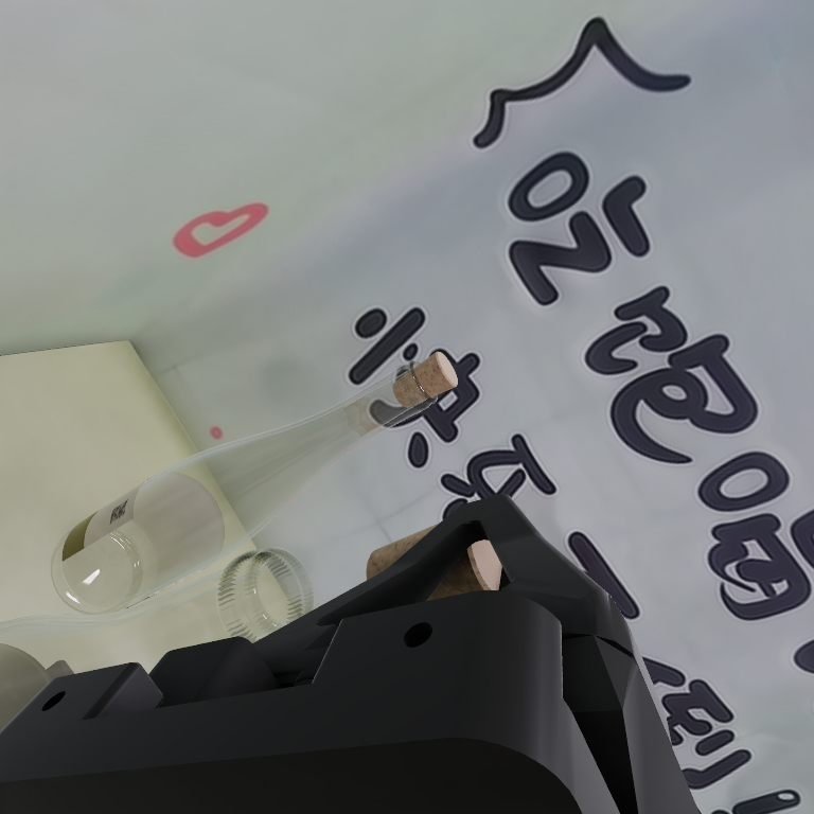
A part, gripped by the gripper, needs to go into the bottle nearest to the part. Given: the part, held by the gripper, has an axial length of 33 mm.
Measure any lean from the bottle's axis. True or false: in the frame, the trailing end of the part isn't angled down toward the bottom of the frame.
False
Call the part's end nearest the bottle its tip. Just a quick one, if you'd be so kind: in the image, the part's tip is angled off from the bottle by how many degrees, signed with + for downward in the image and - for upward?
-7°
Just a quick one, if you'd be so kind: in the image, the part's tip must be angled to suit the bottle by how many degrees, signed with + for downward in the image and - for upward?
+7°
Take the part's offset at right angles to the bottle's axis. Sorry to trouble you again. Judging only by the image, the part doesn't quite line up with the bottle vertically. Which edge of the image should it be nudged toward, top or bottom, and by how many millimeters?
Top, 8.8 mm
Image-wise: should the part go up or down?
Up
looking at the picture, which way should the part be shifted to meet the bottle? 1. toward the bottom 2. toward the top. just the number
2
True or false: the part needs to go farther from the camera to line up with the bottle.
True
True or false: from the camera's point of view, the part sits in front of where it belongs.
True
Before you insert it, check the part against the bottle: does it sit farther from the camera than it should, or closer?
Closer
